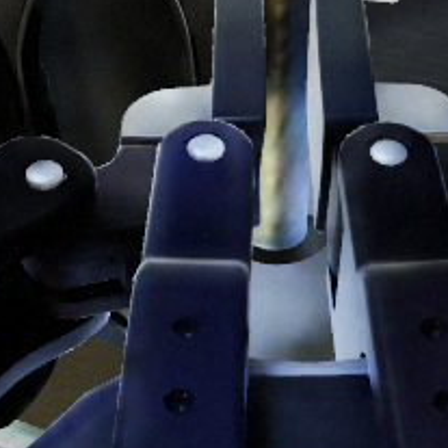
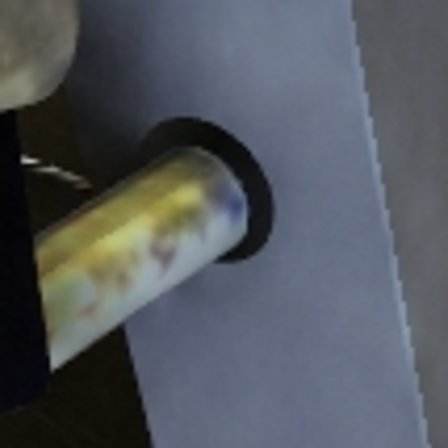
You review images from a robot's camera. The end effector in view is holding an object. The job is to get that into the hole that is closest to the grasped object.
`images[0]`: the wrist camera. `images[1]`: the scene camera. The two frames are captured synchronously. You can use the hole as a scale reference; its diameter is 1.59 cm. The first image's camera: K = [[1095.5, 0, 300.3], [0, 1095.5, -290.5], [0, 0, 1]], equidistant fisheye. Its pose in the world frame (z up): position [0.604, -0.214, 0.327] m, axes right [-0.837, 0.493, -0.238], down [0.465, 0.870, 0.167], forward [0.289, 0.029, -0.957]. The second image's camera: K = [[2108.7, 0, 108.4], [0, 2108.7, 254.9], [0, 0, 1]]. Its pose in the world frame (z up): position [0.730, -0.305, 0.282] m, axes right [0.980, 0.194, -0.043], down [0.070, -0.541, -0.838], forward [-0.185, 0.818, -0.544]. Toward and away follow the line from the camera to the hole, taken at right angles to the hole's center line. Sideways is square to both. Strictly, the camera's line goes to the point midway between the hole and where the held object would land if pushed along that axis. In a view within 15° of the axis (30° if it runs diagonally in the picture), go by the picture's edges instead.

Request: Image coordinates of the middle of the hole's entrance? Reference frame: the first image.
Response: (284, 238)

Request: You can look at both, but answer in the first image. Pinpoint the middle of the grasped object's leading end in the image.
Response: (274, 235)

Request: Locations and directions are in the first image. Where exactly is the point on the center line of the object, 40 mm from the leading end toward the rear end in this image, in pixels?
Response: (282, 33)

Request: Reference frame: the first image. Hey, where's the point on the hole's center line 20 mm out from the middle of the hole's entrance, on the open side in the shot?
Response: (268, 143)

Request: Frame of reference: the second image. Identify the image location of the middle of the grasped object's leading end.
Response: (210, 192)

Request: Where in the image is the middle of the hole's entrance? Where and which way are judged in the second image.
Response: (203, 191)

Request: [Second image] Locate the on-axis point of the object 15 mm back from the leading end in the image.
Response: (104, 262)

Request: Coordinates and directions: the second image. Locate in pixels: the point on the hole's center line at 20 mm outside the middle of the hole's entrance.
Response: (88, 289)

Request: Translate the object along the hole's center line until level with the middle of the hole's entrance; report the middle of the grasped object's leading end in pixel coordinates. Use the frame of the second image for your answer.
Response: (216, 187)

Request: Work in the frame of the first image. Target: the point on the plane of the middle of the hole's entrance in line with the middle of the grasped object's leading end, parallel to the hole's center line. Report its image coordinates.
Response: (275, 240)

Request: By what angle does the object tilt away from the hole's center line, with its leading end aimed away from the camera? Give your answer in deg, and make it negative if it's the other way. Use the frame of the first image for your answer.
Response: 1

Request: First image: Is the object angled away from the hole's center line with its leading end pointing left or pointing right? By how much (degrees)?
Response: left, 10°

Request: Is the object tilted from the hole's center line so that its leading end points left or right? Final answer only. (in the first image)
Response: left

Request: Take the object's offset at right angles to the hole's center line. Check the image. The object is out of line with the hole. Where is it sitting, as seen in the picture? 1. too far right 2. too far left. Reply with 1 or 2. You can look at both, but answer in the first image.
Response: 2

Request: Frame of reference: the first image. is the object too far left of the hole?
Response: yes

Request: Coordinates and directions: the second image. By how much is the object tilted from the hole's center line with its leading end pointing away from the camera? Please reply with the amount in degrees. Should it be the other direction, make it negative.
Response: -8

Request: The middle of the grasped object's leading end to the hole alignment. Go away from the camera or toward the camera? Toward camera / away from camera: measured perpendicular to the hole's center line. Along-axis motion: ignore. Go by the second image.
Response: away

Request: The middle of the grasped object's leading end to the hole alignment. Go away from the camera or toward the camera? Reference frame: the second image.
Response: away
